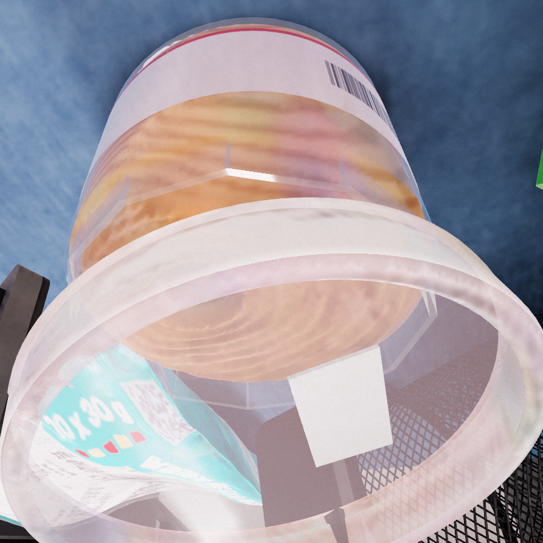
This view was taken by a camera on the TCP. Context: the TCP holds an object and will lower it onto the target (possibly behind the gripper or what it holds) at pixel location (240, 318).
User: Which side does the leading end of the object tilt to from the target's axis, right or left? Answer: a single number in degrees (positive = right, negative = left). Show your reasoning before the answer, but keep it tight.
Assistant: Leading end at (257, 412)
10 mm back along its center line: (272, 464)
If it were straight, that would be at (258, 469)
The difference has a component of 13.8 px right
At about 6.39 px/mm, that's 13.8 / 6.39 = 2.2 mm
Its rear end leans asin(2.2 / 10) = 13° that way, so its leading end points left
=> -13
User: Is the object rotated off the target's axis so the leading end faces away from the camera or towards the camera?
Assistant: away
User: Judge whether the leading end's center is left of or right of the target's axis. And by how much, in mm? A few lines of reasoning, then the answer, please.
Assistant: Leading end at (257, 412), target at (240, 318)
Gap along the axis ≈ 24.5 mm
Pushed straight on, it lands at (254, 305)
Its miss has a component of 14.2 px right
Scale that way ≈ 4.75 px/mm
Offset = 14.2 / 4.75 = 3.0 mm
=> 3.0 mm right
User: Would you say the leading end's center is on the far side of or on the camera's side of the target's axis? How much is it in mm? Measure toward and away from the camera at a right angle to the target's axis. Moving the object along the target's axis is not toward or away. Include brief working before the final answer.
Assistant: Leading end at (257, 412), target at (240, 318)
Gap along the axis ≈ 24.5 mm
Pushed straight on, it lands at (254, 305)
Its miss has a component of 13.0 px towards the camera
Scale that way ≈ 2.99 px/mm
Offset = 13.0 / 2.99 = 4.3 mm
=> 4.3 mm to the camera's side
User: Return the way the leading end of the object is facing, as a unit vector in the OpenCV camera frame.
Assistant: [-0.08, -0.57, 0.82]
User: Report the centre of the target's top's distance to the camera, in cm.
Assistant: 11.1 cm
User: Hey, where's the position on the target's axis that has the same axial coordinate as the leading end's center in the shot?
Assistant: (240, 423)
